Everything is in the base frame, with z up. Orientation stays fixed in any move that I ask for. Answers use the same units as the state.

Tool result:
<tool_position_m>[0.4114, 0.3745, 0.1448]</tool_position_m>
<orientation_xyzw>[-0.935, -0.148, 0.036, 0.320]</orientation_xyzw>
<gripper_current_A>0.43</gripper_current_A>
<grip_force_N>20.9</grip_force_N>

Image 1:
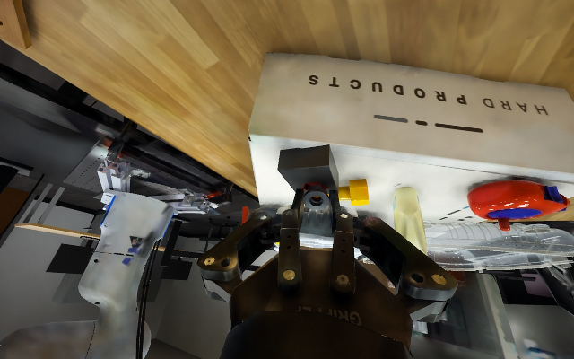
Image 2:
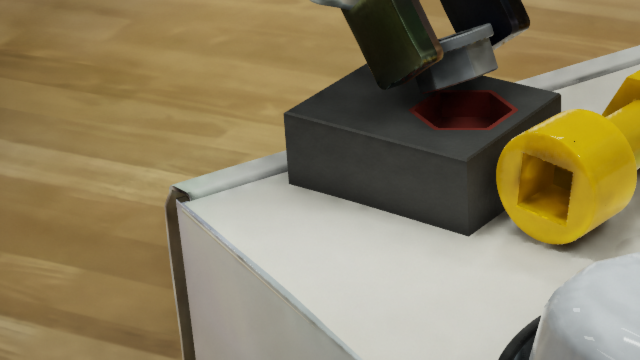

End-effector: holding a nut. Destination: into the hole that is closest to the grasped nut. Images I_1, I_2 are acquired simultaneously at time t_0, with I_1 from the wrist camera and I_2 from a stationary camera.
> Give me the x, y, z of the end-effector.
[0.4114, 0.3745, 0.1448]
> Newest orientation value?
[-0.935, -0.148, 0.036, 0.320]
